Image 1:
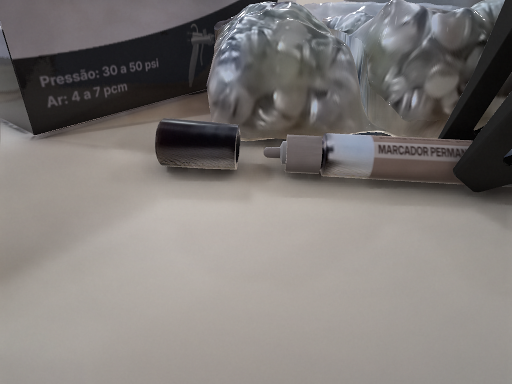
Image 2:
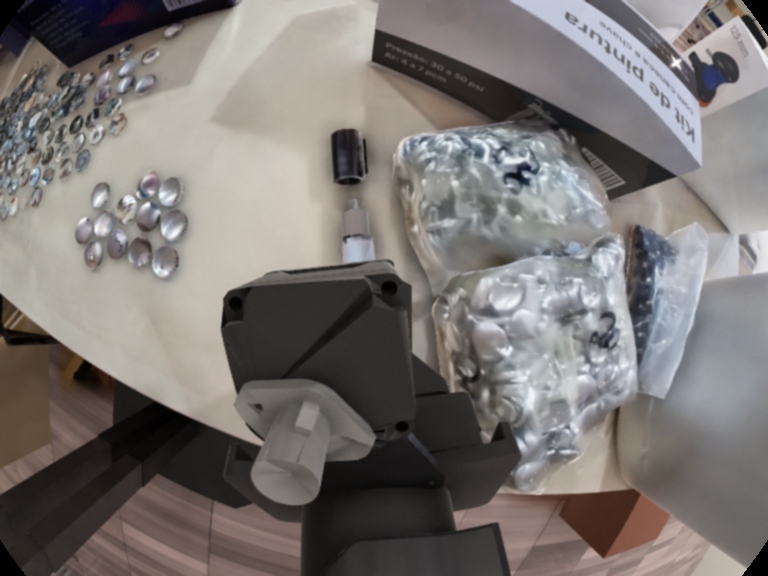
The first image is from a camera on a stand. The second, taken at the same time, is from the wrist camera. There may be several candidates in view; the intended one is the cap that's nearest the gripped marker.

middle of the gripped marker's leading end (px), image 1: (263, 152)
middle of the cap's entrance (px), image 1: (237, 147)
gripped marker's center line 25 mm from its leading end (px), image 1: (322, 155)
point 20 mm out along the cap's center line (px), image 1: (285, 151)
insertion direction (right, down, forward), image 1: [-1.00, -0.08, 0.05]
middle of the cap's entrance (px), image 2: (349, 181)
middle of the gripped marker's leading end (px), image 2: (353, 198)
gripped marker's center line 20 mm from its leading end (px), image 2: (355, 230)
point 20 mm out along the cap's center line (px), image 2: (351, 213)
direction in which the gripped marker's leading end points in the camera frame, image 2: [-0.10, -1.00, 0.01]
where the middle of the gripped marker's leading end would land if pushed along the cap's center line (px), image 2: (352, 182)
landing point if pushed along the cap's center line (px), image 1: (238, 150)
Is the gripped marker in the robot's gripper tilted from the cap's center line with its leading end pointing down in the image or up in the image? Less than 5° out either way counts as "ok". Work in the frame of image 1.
ok
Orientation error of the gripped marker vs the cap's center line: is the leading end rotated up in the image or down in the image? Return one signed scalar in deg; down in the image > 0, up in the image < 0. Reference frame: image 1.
1.1
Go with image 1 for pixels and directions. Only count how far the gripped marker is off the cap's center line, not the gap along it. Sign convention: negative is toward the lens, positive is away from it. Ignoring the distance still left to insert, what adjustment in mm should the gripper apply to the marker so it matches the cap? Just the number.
-2.4
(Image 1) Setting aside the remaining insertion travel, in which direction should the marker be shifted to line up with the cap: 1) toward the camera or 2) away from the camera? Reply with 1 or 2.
1
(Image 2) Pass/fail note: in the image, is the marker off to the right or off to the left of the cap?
Off to the right
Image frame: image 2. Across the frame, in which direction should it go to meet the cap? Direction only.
left
